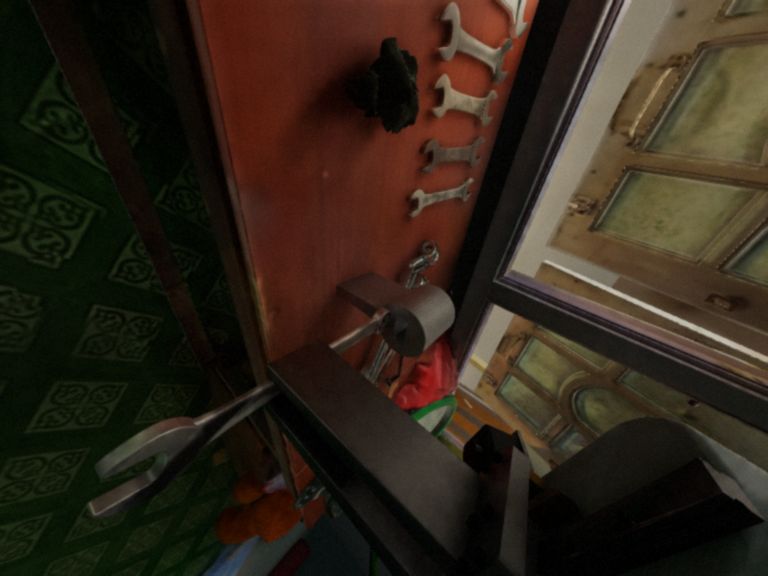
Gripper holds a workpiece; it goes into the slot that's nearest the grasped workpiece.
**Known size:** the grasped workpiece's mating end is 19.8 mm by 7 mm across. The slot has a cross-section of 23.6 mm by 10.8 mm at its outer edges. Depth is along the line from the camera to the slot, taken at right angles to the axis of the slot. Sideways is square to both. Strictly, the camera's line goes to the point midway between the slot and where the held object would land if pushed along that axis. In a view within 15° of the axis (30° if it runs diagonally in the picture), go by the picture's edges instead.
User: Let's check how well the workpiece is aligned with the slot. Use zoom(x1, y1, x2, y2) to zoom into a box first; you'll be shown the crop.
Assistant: zoom(310, 260, 430, 380)
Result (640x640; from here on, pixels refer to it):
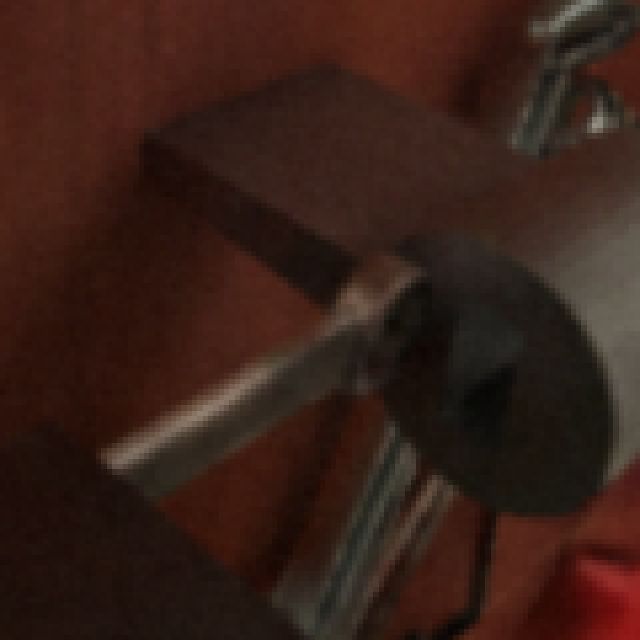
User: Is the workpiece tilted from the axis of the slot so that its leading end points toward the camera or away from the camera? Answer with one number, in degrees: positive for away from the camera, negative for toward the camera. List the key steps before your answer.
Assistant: If it were straight, the workpiece would be seen about 49° from end-on
It's seen about 36° from end-on
Its rear end leans 49 - 36 = 13° toward the camera, so its leading end points away from the camera
=> 13
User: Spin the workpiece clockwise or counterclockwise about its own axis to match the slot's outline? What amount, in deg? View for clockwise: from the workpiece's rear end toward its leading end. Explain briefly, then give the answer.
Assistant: Across its leading end, its midline runs from (390, 292) to (430, 315)
Matched to the slot, that would run from (390, 292) to (430, 314)
So it's rolled about 2° clockwise
=> 2° counterclockwise
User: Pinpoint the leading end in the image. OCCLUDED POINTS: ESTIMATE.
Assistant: (410, 303)
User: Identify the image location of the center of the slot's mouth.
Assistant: (479, 378)
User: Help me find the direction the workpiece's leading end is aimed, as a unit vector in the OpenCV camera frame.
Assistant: [0.51, -0.21, 0.83]
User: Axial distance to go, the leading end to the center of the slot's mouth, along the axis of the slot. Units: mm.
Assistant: 1.9 mm
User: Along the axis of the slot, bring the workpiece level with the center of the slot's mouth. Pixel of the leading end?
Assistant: (418, 298)
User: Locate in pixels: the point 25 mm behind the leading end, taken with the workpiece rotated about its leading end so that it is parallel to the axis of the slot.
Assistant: (287, 379)
